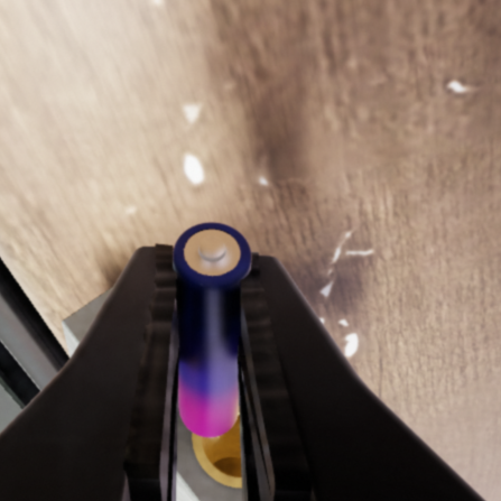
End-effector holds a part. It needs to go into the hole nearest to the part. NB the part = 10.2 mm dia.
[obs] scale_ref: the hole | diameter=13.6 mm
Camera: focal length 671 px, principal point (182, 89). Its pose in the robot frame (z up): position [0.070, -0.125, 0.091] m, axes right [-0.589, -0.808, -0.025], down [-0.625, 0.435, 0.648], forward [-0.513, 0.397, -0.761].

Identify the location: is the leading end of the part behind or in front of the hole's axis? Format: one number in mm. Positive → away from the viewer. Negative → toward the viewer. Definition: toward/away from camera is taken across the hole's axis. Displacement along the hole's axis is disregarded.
-0.7

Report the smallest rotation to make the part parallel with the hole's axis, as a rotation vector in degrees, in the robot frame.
[0, -1, 0]

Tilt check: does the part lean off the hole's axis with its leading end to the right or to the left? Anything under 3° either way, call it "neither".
neither

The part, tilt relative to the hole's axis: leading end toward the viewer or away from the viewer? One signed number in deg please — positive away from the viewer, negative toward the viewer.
-1

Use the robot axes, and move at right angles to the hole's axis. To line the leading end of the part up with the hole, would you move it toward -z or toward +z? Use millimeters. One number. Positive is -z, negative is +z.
0.2
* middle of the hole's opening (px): (238, 436)
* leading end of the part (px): (208, 408)
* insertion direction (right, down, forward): [0.01, 0.76, 0.65]
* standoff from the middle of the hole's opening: 11.5 mm
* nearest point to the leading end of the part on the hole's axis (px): (241, 407)
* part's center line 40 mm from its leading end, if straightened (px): (213, 270)
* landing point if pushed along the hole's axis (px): (207, 437)
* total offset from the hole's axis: 5.6 mm
